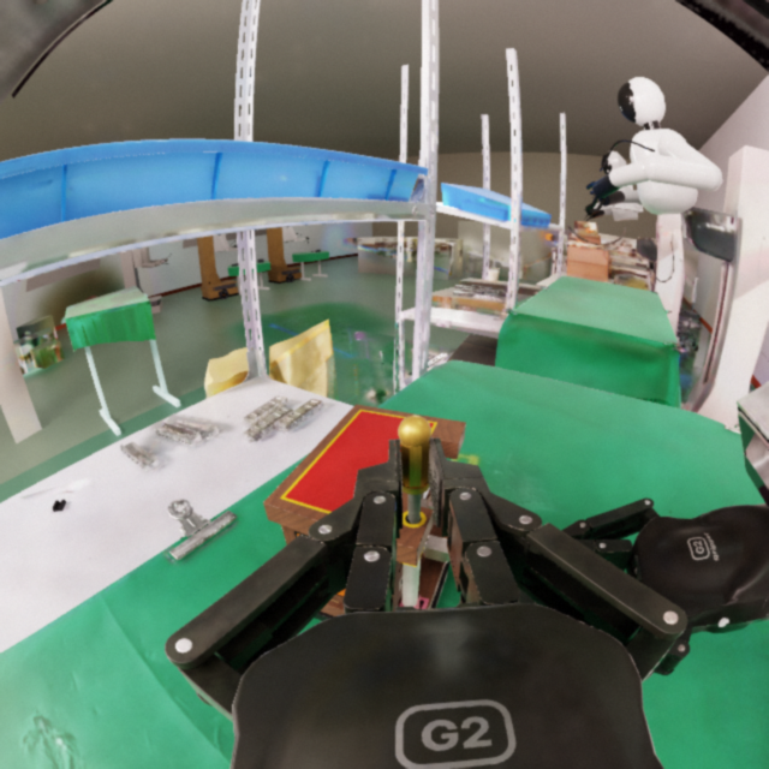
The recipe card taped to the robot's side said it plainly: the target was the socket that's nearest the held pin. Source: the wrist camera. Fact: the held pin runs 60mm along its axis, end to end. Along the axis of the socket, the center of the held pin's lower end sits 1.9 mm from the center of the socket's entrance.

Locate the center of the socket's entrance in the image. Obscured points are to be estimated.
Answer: [413, 518]
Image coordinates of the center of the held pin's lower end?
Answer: [414, 521]
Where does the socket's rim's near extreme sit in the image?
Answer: [413, 523]
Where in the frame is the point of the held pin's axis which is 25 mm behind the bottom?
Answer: [414, 483]
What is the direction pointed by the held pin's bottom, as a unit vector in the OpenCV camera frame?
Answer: [0.04, 0.91, 0.41]
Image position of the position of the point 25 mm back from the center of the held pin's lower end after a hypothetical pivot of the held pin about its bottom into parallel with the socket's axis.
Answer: [415, 484]
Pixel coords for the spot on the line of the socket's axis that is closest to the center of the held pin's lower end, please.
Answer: [413, 516]
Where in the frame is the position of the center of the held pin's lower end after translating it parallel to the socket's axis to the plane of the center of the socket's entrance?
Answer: [413, 524]
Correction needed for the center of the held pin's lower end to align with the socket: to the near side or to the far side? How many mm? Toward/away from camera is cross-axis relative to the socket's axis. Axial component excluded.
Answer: 4.2 mm to the far side
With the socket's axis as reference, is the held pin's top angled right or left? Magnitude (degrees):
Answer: 1° left
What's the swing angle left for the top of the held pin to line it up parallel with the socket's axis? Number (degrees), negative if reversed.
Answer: -1
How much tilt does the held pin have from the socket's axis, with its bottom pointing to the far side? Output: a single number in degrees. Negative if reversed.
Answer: -1
